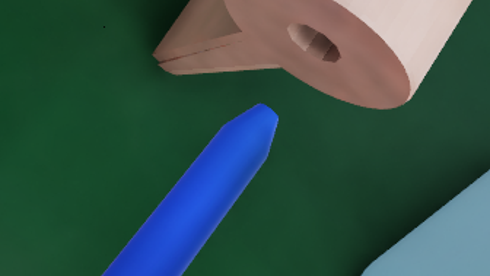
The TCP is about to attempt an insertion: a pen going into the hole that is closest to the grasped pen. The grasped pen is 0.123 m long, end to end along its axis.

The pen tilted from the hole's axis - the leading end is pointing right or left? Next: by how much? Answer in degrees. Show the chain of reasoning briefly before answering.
Leading end at (267, 111)
20 mm back along its center line: (168, 240)
If it were straight, that would be at (178, 248)
The difference has a component of 11.8 px left
At about 8.59 px/mm, that's 11.8 / 8.59 = 1.4 mm
Its tail end leans asin(1.4 / 20) = 4° that way, so its leading end points right
Final answer: 4 degrees right
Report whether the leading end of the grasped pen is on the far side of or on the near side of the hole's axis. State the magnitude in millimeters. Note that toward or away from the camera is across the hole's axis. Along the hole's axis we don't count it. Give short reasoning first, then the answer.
Leading end at (267, 111), hole at (313, 42)
Gap along the axis ≈ 10.0 mm
Pushed straight in, it lands at (310, 47)
Its miss has a component of 5.5 px to the far side
Scale that way ≈ 3.16 px/mm
Offset = 5.5 / 3.16 = 1.7 mm
Final answer: 1.7 mm to the far side
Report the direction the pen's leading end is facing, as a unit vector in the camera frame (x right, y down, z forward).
[0.60, -0.76, 0.26]
